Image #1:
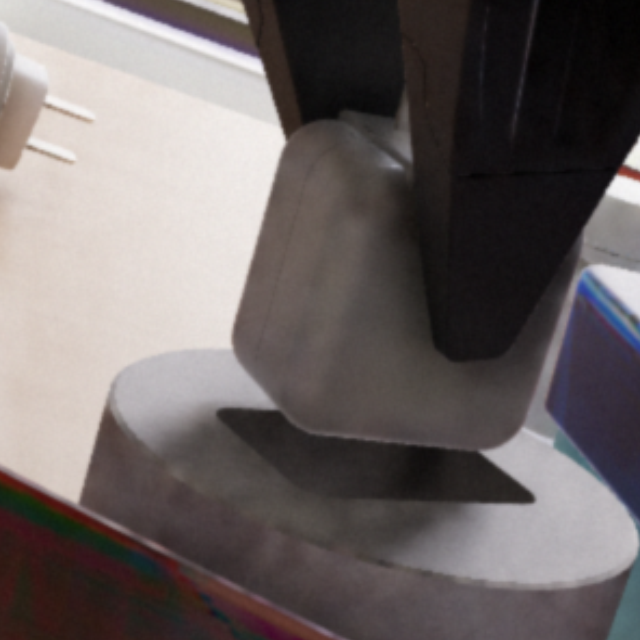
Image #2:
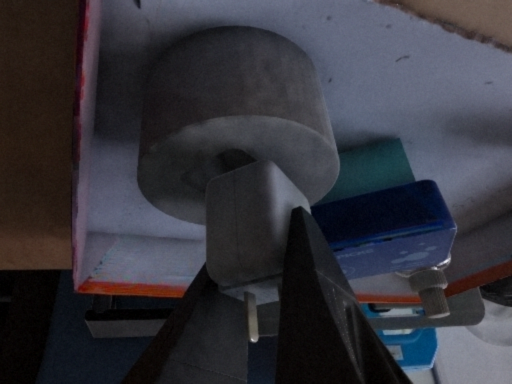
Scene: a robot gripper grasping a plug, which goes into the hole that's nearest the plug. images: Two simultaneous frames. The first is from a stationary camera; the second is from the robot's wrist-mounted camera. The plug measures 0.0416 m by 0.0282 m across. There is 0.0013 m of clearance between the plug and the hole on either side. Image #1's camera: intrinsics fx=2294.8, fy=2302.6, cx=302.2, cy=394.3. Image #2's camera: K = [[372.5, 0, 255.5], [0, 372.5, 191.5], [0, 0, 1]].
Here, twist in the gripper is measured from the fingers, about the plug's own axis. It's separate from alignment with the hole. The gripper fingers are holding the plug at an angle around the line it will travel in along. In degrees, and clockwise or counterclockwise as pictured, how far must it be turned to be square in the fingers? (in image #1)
8 degrees, counterclockwise
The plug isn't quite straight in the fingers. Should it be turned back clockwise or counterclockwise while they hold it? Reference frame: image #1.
It should be turned back counterclockwise, 8 degrees.
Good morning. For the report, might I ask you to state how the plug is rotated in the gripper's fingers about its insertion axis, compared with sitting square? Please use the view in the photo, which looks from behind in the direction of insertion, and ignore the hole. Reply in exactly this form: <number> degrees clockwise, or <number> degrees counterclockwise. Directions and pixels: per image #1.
8 degrees clockwise
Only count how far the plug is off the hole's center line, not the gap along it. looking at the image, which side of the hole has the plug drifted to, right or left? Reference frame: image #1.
left
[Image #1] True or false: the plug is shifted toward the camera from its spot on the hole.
False
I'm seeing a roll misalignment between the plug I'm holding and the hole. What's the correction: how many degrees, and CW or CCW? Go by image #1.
8° CCW
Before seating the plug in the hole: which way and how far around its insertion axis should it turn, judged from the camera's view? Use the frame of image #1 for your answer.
counterclockwise 8°
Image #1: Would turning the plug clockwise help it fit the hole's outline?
No.
